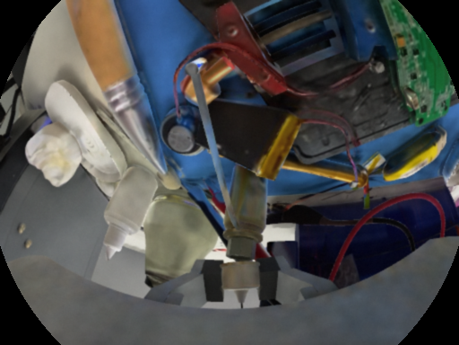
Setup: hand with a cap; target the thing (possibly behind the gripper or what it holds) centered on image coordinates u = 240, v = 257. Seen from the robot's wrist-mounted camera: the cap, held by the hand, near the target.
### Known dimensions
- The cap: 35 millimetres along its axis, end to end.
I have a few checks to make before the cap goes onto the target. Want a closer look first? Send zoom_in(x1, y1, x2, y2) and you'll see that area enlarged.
zoom_in(200, 245, 300, 345)
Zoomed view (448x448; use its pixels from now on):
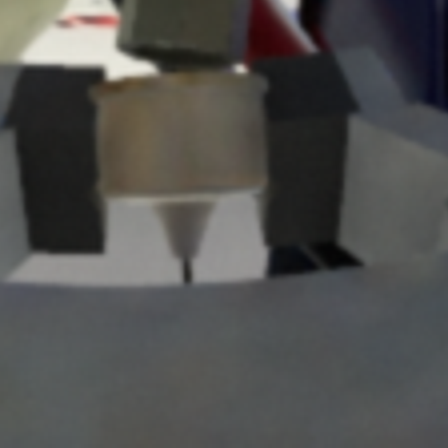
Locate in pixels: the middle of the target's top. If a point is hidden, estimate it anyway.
[179, 57]
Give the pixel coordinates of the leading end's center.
[178, 88]
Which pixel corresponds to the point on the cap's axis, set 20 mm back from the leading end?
[185, 264]
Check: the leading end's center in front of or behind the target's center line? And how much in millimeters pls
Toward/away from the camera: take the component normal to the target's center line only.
Unclear from this view: probably between 1.0 mm in front and 9.0 mm behind. A closer look or another angle would help.
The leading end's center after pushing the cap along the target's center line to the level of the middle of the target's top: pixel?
[181, 64]
